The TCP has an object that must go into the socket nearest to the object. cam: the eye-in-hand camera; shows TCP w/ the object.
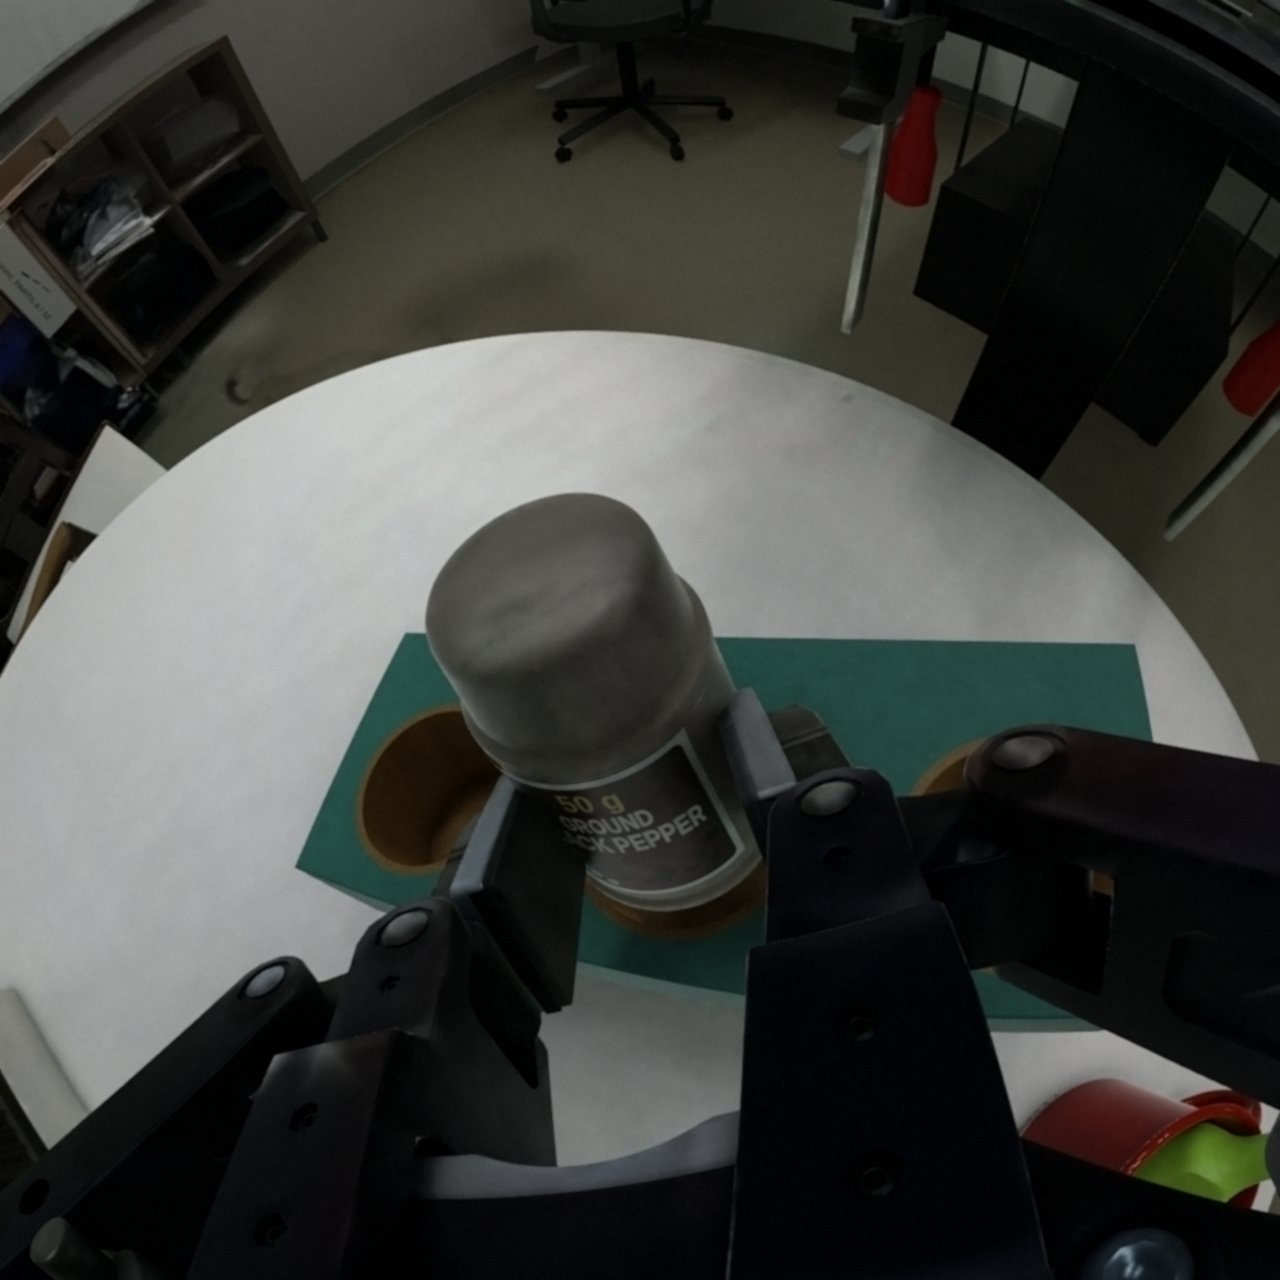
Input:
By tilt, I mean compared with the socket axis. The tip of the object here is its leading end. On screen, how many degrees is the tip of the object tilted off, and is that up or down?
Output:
2°, down
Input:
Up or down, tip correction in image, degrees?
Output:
Up 2°
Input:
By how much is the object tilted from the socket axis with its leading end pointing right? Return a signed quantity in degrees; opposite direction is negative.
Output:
-1
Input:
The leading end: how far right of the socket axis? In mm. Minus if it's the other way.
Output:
1.9
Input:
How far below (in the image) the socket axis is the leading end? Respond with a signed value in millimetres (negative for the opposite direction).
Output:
3.3
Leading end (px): (671, 808)
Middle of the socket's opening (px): (682, 824)
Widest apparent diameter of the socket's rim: 214 px
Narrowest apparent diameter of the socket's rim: 189 px
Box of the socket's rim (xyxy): [582, 731, 789, 927]
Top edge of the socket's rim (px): (679, 732)
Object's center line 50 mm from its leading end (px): (583, 657)
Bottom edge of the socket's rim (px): (685, 928)
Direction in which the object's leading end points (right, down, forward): [0.29, 0.63, 0.72]
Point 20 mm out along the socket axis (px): (657, 788)
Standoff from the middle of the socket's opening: 16.5 mm
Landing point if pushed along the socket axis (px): (691, 836)
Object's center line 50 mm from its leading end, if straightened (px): (577, 669)
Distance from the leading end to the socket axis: 3.8 mm
